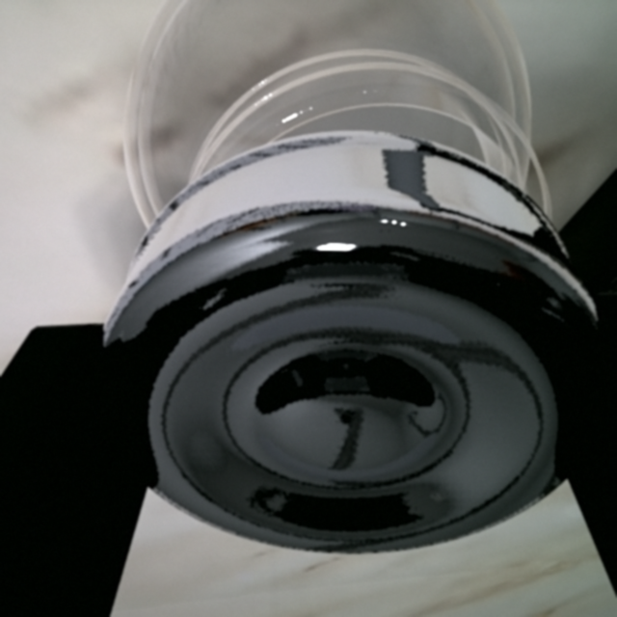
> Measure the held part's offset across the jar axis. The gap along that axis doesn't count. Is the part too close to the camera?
No.

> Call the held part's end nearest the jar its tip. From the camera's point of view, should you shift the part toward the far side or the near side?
The near side

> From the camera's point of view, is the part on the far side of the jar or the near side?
The far side

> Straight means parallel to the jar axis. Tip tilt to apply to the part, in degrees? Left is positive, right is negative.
+7°

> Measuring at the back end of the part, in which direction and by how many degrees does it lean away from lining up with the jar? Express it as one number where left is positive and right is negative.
+7°

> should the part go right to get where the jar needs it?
yes
